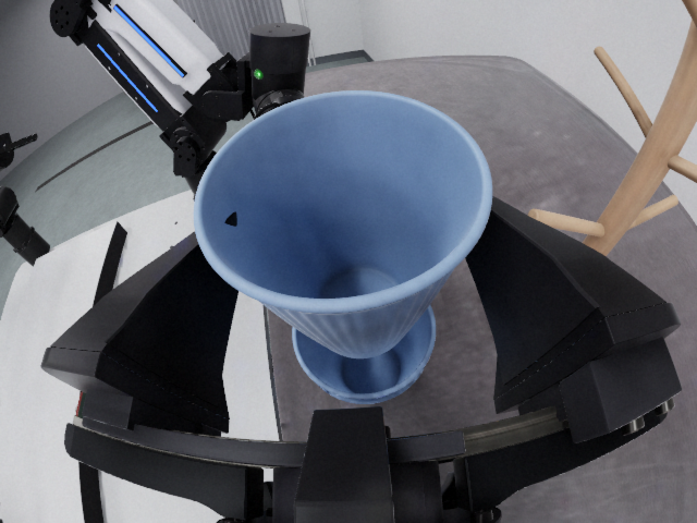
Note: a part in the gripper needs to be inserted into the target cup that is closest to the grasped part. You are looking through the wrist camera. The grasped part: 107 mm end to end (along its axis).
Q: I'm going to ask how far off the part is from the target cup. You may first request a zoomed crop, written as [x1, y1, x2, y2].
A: [220, 130, 580, 490]
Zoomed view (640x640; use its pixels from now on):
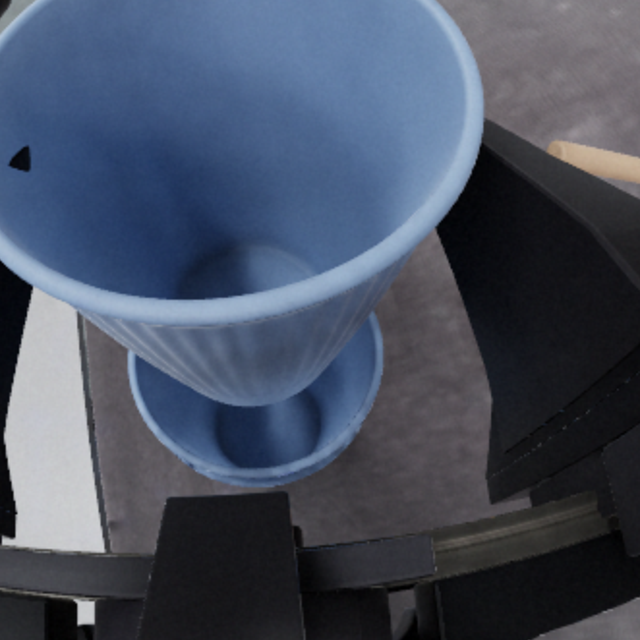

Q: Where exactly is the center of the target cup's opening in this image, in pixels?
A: [254, 348]

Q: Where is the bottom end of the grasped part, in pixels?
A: [250, 321]

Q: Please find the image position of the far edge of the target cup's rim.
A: [235, 247]

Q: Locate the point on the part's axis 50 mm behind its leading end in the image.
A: [237, 244]

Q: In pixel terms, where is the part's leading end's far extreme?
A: [236, 245]

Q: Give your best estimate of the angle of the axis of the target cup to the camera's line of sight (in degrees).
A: 22°

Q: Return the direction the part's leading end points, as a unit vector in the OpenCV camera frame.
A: [0.10, 0.50, 0.86]

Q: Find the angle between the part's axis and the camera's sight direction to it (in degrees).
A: 21°

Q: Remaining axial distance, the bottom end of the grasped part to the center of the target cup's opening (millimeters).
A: 4.2 mm

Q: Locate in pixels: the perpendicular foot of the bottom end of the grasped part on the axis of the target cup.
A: [253, 343]

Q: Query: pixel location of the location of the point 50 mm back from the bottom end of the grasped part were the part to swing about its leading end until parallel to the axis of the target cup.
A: [234, 234]

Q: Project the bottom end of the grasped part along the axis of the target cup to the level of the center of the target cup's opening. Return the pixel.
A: [251, 326]

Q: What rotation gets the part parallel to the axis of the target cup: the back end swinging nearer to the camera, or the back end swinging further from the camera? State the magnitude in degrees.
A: further, 3°

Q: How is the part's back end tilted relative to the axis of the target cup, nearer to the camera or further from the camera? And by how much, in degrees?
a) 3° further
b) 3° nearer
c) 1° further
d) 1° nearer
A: b

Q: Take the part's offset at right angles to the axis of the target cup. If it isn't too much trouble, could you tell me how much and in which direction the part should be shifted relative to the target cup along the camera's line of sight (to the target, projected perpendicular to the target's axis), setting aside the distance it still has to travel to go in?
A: 7.6 mm toward the camera

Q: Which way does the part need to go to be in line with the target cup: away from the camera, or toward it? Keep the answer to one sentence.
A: It needs to go toward the camera.
